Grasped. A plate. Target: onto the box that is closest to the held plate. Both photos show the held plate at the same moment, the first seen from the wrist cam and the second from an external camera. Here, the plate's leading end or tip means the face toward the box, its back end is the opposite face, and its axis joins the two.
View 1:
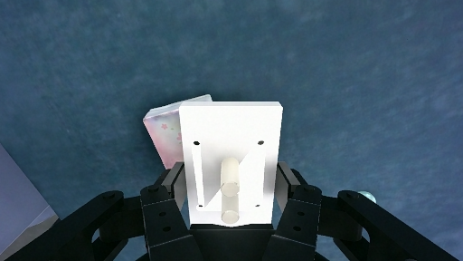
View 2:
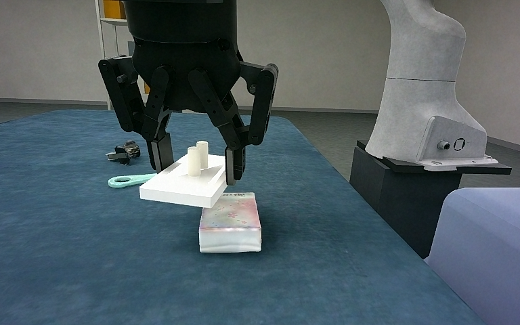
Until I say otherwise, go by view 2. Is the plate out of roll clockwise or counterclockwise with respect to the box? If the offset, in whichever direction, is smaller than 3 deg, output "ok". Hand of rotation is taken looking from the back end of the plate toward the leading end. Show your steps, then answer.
Across its leading end, its midline runs from (168, 176) to (229, 184)
Matched to the box, that would run from (165, 179) to (230, 180)
So it's rolled about 16° clockwise
So: Clockwise

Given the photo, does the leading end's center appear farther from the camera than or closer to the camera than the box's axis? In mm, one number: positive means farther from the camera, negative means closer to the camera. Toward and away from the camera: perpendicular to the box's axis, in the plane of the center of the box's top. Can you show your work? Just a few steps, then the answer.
View 2: leading end at (198, 180), box at (229, 207)
View 1: leading end at (230, 169), box at (191, 152)
Let g be the gap along the axis, d the offset away from view 2's camera, and s the offset to the right in view 2
s ≈ -29.1 mm
In view 2 it looks 25.3 mm out along the axis: 0.89 g + 0.46 d + 0.03 s = 25.3
In view 1 it looks 28.9 mm across the axis (right is positive): 0.58 d - 0.81 s = 28.9
Solving: g = 24.7 mm, d = 9.2 mm
So: 9.2

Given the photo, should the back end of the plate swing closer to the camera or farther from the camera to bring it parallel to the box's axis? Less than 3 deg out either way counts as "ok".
ok

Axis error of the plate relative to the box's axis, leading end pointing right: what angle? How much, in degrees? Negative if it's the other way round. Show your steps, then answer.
Leading end at (198, 180)
30 mm back along its center line: (198, 149)
If it were straight, that would be at (197, 149)
The difference has a component of 0.4 px right
At about 1.13 px/mm, that's 0.4 / 1.13 = 0.4 mm
Its back end leans asin(0.4 / 30) = 1° that way, so its leading end points left
So: -1
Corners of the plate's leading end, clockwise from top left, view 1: (181, 101), (279, 101), (268, 222), (193, 222)
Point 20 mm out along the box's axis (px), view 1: (187, 167)
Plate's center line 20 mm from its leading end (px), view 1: (230, 188)
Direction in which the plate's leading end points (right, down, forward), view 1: [-0.01, -0.41, 0.91]
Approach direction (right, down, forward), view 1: [-0.02, -0.42, 0.91]
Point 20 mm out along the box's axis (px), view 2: (230, 188)
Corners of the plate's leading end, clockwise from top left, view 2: (139, 198), (189, 161), (241, 167), (211, 208)
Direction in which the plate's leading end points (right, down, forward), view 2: [-0.06, 0.95, 0.32]
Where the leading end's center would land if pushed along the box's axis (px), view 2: (198, 204)
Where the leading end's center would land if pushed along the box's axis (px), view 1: (230, 151)

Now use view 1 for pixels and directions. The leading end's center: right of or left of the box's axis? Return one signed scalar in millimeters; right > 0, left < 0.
30.1
